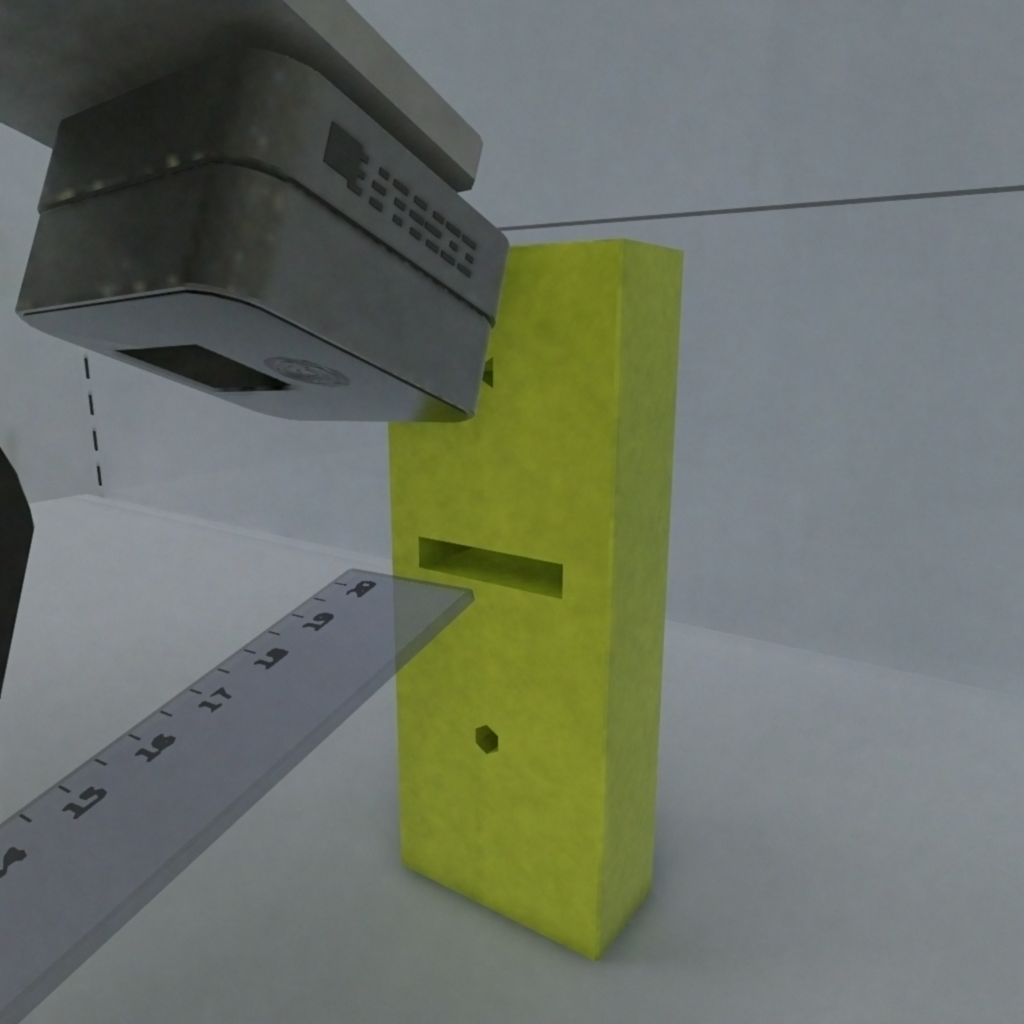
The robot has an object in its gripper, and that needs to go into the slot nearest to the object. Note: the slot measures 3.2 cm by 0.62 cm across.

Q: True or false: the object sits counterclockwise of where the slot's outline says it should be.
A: True.

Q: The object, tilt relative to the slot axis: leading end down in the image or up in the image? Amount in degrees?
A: up, 15 degrees

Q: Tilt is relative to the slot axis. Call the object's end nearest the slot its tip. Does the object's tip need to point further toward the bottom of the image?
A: Yes

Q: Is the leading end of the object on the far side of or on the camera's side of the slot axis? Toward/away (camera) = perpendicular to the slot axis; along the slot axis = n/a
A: far side

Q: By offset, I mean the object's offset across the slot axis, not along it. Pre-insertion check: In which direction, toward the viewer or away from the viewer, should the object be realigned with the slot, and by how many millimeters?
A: Toward the viewer, 4 mm

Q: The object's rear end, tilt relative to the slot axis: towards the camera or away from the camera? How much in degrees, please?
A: away, 7 degrees

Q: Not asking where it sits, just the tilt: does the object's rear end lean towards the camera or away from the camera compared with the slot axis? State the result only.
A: away

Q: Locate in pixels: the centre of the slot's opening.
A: (486, 566)

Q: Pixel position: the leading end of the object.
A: (410, 582)

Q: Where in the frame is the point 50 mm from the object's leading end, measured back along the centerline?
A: (152, 792)

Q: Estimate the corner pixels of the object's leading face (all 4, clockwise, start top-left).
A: (350, 567), (474, 589), (476, 598), (353, 576)

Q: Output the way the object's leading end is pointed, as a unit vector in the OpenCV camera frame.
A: [0.54, -0.45, 0.72]

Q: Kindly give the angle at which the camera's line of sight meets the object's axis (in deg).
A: 53 degrees

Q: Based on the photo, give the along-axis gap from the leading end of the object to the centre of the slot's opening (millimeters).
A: 16 mm

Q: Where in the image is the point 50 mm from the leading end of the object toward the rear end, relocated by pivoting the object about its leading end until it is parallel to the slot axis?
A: (123, 692)

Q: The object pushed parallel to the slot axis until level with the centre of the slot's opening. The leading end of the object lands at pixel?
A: (467, 560)
